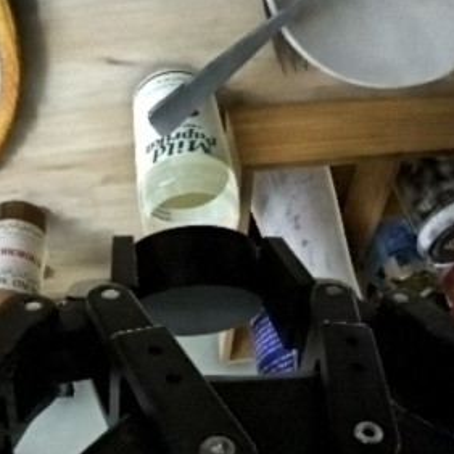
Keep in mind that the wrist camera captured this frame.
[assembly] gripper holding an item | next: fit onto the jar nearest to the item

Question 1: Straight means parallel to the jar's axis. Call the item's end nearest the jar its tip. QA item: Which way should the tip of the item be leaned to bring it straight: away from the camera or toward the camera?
The tip should be leaned 7° away from the camera.

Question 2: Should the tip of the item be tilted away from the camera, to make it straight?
Yes

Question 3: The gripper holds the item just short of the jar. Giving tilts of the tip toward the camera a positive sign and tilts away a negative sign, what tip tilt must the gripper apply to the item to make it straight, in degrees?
-7°

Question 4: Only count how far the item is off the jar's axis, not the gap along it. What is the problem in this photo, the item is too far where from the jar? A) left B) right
A

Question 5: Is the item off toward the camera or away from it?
toward

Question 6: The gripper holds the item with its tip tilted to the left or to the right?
The tip is tilted to the right.
